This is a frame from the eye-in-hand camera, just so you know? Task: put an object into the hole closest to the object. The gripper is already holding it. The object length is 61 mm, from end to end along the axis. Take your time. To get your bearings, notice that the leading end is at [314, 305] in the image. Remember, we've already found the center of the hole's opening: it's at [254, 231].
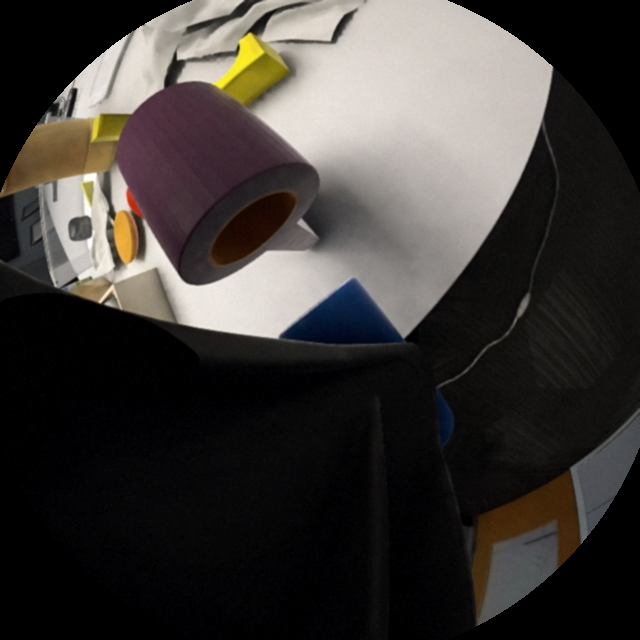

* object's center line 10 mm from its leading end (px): [335, 331]
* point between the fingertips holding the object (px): [378, 371]
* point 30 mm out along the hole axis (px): [317, 308]
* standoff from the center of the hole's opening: 28.7 mm
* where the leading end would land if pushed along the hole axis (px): [256, 234]
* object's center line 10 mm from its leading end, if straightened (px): [335, 331]
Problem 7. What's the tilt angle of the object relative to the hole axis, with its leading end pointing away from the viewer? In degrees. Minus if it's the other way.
-1
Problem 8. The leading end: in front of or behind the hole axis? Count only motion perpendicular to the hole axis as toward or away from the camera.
behind
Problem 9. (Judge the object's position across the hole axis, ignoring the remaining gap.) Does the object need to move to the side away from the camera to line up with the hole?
No
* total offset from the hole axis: 3.0 mm
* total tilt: 1°
